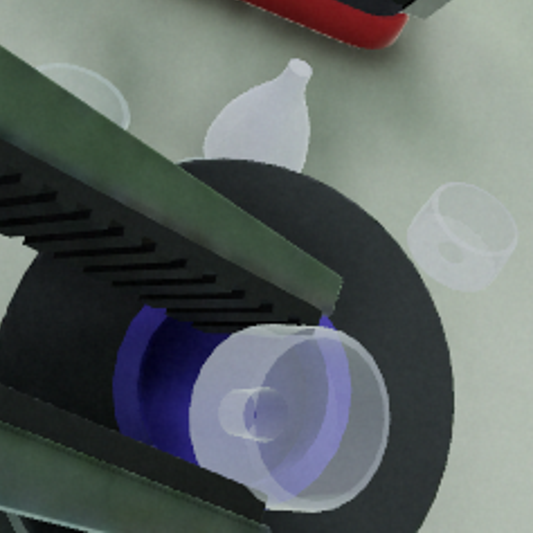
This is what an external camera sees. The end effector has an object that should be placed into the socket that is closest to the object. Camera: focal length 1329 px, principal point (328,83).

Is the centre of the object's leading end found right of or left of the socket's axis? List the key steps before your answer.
Leading end at (237,412), socket at (234,386)
Gap along the axis ≈ 10.1 mm
Pushed straight in, it lands at (219,419)
Its miss has a component of 14.9 px left
Scale that way ≈ 7.87 px/mm
Offset = 14.9 / 7.87 = 1.9 mm
Final answer: left
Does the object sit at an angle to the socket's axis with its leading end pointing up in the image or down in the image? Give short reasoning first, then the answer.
Leading end at (237,412)
10 mm back along its center line: (285,415)
If it were straight, that would be at (257,404)
The difference has a component of 9.8 px down in the image
At about 9.28 px/mm, that's 9.8 / 9.28 = 1.1 mm
Its rear end leans asin(1.1 / 10) = 6° that way, so its leading end points up in the image
Final answer: up
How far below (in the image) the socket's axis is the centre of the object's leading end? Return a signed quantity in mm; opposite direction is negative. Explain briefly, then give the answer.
Leading end at (237,412), socket at (234,386)
Gap along the axis ≈ 10.1 mm
Pushed straight in, it lands at (219,419)
Its miss has a component of 33.3 px down in the image
Scale that way ≈ 8.23 px/mm
Offset = 33.3 / 8.23 = 4.0 mm
Final answer: 4.0
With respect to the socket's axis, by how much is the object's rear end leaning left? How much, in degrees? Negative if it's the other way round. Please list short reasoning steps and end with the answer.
Leading end at (237,412)
10 mm back along its center line: (285,415)
If it were straight, that would be at (257,404)
The difference has a component of 28.8 px right
At about 8.78 px/mm, that's 28.8 / 8.78 = 3.3 mm
Its rear end leans asin(3.3 / 10) = 19° that way, so its leading end points left
Final answer: -19
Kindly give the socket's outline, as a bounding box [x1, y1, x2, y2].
[137, 288, 328, 489]
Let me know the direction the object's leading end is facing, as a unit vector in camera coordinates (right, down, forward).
[-0.58, 0.16, 0.80]
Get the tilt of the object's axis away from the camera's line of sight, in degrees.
32°
